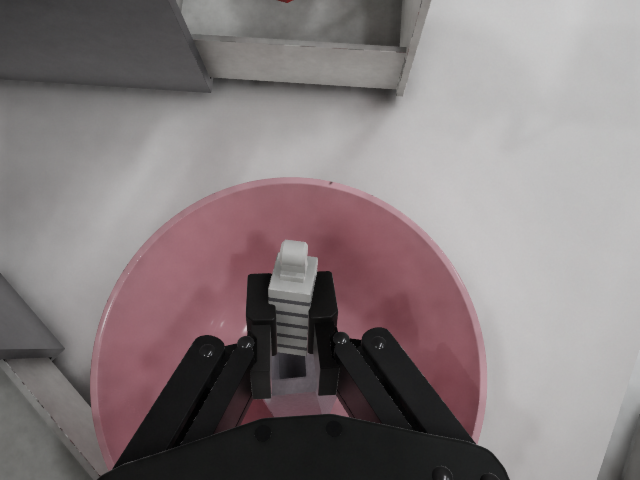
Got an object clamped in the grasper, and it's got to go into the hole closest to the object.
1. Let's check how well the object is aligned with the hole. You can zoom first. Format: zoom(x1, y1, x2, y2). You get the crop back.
zoom(160, 190, 420, 450)
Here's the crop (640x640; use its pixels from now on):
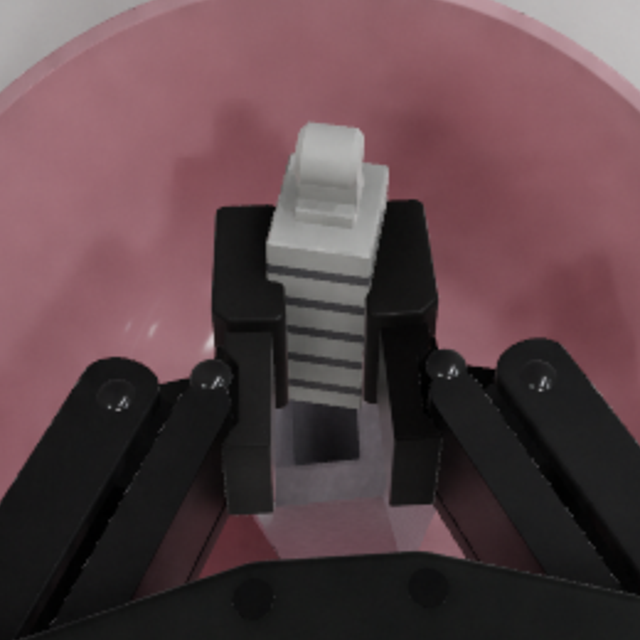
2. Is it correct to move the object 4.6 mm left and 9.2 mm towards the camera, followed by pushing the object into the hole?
No. That move goes the wrong way. Swing the object's back end 10° left and 7° towards the camera, pivoting on its leading end. Roll it 12° counterclockwise, as seen from its back end. Move the object 4.6 mm left and 9.2 mm away from the camera. Then guide it straight in.
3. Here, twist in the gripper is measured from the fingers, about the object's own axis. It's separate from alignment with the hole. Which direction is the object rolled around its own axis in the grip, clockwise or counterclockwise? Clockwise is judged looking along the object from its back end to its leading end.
clockwise
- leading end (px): (328,338)
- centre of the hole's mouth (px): (314,398)
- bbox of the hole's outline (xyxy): [270, 332, 360, 468]
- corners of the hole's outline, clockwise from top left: (270,341), (351,332), (360,459), (274,468)
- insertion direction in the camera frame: [0.08, 0.56, 0.83]
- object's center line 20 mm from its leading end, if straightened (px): (307,268)
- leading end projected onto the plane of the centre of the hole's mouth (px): (358,441)
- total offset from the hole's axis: 10.3 mm
